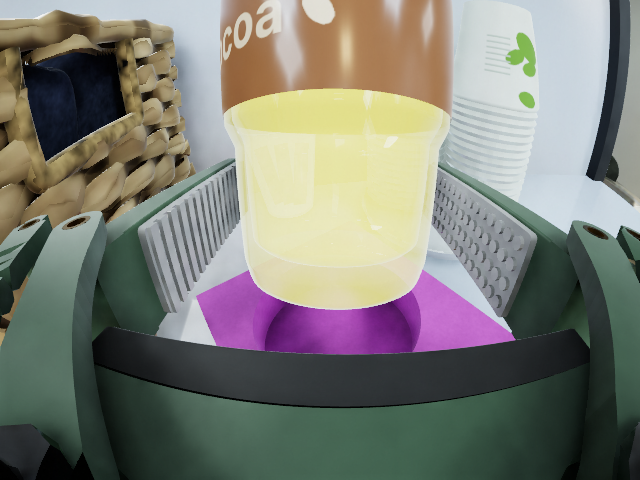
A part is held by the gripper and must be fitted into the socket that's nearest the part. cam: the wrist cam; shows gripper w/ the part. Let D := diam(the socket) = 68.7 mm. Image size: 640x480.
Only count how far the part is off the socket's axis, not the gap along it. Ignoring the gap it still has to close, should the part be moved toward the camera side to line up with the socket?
Yes
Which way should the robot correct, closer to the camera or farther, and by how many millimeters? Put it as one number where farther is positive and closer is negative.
-7.8 mm
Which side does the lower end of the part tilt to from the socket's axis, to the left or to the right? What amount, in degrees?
left, 5°
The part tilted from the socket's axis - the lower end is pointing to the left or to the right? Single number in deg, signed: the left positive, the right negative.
5
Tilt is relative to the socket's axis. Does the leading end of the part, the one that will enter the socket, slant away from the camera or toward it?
toward
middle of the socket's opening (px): [336, 313]
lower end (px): [334, 275]
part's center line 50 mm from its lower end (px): [337, 142]
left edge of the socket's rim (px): [253, 316]
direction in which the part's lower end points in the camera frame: [-0.01, 0.97, 0.25]
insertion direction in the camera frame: [0.09, 0.79, 0.61]
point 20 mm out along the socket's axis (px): [333, 279]
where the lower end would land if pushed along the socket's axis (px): [335, 298]
